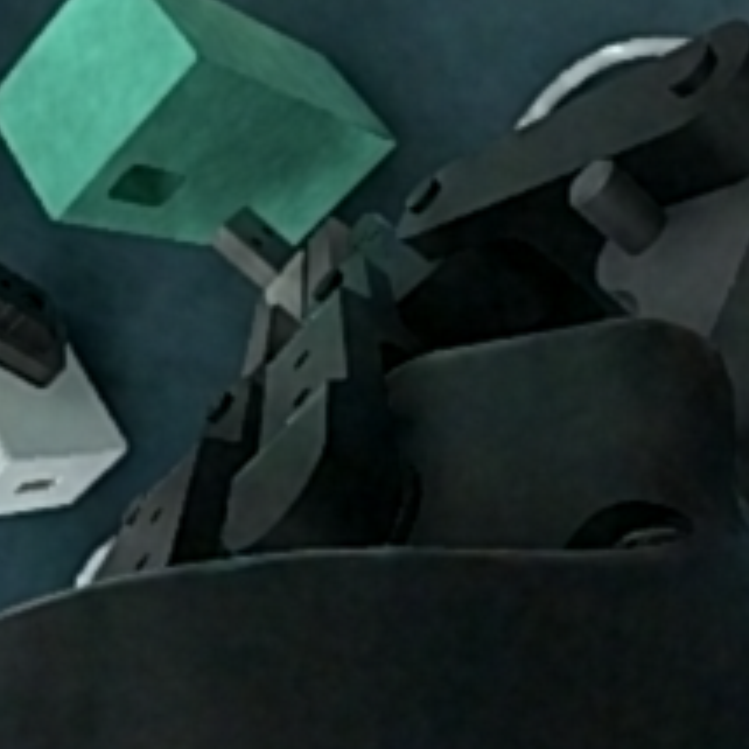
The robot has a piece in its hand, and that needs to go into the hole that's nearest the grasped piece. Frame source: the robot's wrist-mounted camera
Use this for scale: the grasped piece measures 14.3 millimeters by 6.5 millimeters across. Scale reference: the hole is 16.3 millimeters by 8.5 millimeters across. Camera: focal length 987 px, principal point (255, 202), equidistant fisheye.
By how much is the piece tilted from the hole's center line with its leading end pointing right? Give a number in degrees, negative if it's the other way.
-14
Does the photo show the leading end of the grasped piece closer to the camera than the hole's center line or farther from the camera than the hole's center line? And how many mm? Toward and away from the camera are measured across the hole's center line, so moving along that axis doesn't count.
0.7 mm closer
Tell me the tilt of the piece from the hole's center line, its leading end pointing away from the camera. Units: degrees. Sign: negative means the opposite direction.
-22
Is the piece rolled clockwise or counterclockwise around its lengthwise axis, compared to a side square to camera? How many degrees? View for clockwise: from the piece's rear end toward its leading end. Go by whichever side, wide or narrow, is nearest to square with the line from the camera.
25° counterclockwise
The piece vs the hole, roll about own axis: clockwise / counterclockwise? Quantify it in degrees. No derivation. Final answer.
6° counterclockwise
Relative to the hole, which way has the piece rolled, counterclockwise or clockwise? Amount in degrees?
6° counterclockwise
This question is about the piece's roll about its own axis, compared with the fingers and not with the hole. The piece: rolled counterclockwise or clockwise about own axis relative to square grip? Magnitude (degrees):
9° counterclockwise
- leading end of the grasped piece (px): (227, 222)
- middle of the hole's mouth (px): (147, 186)
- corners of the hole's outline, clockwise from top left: (132, 162), (190, 176), (160, 208), (101, 197)
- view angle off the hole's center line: 59°
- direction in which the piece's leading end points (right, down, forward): [-0.76, -0.65, 0.06]
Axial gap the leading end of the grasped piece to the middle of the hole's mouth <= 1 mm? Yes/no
no
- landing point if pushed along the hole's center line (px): (182, 159)
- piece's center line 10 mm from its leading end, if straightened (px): (260, 268)
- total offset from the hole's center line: 7.6 mm
